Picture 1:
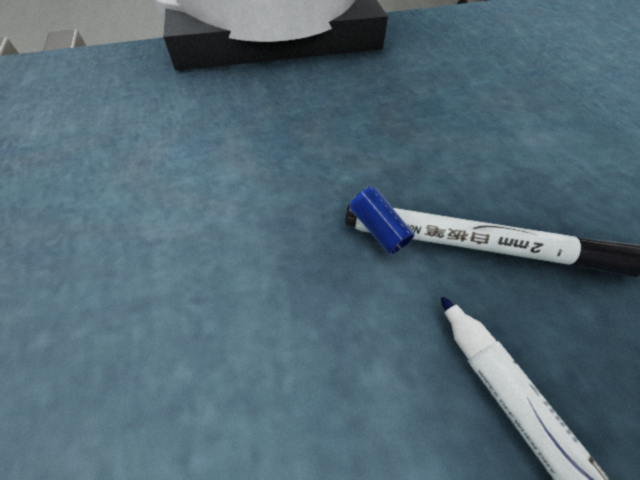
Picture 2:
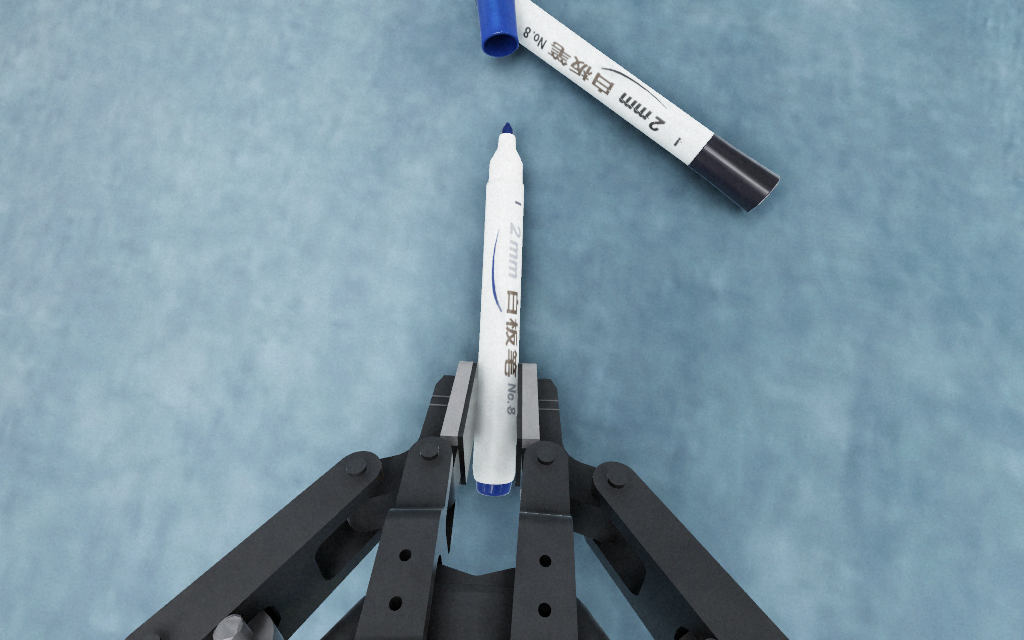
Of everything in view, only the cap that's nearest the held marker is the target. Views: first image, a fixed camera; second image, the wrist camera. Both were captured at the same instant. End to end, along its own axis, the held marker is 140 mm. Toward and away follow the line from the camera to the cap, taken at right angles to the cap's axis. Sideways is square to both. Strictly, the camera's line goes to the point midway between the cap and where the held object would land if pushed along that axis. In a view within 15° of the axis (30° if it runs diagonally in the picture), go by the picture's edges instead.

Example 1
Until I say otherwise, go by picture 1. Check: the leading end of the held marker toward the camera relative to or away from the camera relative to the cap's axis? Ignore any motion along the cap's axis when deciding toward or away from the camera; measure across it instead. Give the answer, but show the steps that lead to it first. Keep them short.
Picture 1: leading end at (442, 297), cap at (402, 244)
Picture 2: leading end at (507, 123), cap at (500, 45)
Let g be the gap along the axis, d the offset away from picture 1's camera, and s the offset to the right in picture 1
s ≈ -1.8 mm
In picture 1 it looks 28.9 mm out along the axis: 0.98 g + 0.21 d = 28.9
In picture 2 it looks -0.3 mm across the axis (right is positive): 0.49 d + 0.87 s = -0.3
Solving: g = 28.9 mm, d = 2.6 mm
Final answer: Away

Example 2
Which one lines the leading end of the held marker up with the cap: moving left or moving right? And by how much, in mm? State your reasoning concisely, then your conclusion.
Leading end at (442, 297), cap at (402, 244)
Gap along the axis ≈ 29.0 mm
Pushed straight in, it lands at (399, 247)
Its miss has a component of 3.9 px left
Scale that way ≈ 2.17 px/mm
Offset = 3.9 / 2.17 = 1.8 mm
Final answer: Right, 1.8 mm

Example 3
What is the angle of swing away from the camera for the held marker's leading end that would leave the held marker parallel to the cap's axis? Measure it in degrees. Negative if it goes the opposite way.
-10

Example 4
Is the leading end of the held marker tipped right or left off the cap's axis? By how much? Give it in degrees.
Right, 3°

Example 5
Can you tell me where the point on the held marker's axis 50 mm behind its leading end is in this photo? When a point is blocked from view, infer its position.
(528, 410)

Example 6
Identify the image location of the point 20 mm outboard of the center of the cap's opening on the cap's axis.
(431, 278)

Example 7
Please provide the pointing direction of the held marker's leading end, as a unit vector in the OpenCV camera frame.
[-0.44, -0.74, 0.51]

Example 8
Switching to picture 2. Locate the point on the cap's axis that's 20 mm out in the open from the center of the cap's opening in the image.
(505, 96)

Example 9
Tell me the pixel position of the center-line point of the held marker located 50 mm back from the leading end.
(503, 245)

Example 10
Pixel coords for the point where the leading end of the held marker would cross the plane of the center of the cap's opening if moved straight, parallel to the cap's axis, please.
(500, 50)
